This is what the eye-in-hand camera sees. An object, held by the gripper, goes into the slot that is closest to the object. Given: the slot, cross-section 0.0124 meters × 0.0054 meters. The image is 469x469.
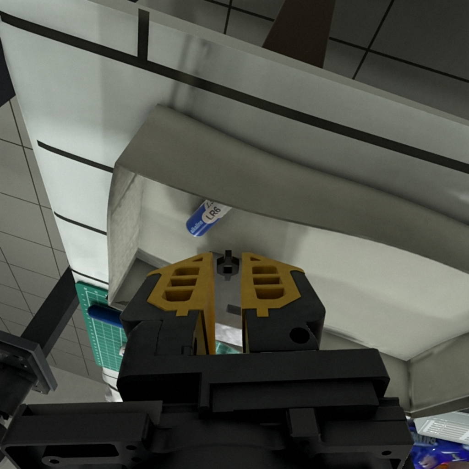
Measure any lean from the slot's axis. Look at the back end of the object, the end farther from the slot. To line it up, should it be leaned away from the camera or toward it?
Away
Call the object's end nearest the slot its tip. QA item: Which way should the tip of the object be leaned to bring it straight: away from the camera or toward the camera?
The tip should be leaned 5° toward the camera.
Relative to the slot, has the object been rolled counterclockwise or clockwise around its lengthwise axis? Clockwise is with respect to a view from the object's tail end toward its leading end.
counterclockwise
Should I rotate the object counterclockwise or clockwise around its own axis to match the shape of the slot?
clockwise
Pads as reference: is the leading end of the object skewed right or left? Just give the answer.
left
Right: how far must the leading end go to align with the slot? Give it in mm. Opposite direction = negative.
6.7
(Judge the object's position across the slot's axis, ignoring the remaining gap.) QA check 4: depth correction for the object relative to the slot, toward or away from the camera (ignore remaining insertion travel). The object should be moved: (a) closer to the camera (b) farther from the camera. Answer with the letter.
a
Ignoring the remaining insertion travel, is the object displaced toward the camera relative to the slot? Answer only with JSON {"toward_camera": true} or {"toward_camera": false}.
{"toward_camera": false}
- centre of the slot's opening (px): (236, 310)
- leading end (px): (227, 277)
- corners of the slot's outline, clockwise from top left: (227, 303), (248, 309), (246, 317), (225, 311)
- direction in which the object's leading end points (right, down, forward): [-0.04, 0.59, 0.81]
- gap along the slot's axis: 29.5 mm
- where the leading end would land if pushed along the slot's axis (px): (225, 306)
